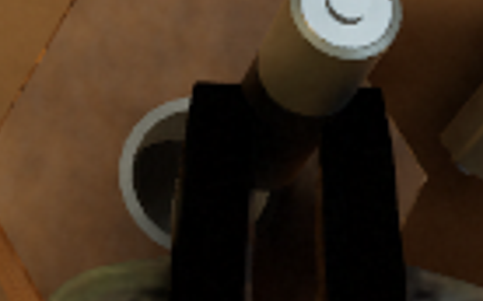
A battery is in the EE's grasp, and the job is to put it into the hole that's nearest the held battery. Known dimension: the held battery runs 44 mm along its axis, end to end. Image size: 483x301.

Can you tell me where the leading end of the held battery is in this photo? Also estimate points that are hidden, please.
(258, 149)

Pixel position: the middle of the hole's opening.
(201, 176)

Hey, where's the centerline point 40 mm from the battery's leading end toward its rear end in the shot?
(340, 17)

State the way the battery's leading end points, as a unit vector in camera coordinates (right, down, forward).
[-0.10, 0.39, 0.92]

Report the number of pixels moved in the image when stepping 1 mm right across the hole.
8.6

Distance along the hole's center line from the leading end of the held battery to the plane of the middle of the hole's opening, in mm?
Hard to tell when looking along the axis: roughly 0 to 16 mm. A look from the side would settle it.

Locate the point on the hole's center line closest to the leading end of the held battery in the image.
(201, 175)

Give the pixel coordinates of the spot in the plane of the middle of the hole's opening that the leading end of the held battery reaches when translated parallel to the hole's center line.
(257, 150)

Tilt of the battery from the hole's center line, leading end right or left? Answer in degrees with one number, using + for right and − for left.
-2

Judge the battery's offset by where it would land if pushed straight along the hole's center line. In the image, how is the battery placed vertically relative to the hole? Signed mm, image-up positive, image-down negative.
+3.1 mm

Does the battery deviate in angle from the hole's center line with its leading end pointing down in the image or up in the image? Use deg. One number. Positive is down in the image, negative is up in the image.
9

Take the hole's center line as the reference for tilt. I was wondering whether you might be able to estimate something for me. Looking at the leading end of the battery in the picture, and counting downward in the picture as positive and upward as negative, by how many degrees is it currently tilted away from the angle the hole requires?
+9°
